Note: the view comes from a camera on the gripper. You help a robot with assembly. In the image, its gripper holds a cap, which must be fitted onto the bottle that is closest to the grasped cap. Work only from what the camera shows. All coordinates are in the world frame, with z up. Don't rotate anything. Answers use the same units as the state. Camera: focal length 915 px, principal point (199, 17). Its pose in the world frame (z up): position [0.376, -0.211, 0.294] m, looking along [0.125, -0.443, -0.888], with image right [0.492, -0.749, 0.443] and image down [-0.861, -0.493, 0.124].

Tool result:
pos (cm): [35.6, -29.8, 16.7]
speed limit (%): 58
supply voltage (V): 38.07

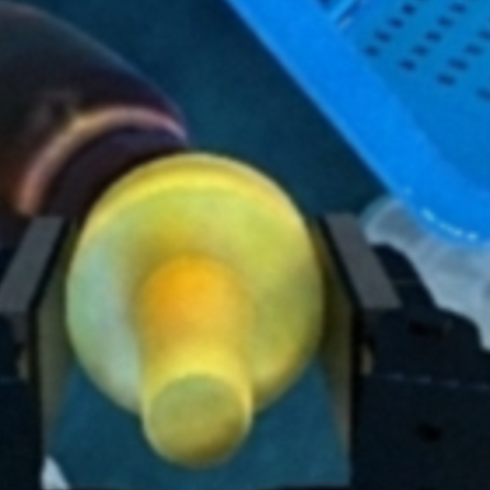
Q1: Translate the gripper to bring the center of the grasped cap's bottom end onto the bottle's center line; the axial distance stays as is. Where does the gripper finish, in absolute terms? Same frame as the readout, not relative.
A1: [35.6, -29.8, 16.7]
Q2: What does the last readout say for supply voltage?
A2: 38.07 V
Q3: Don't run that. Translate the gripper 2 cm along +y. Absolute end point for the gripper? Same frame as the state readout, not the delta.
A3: [35.6, -27.8, 16.7]
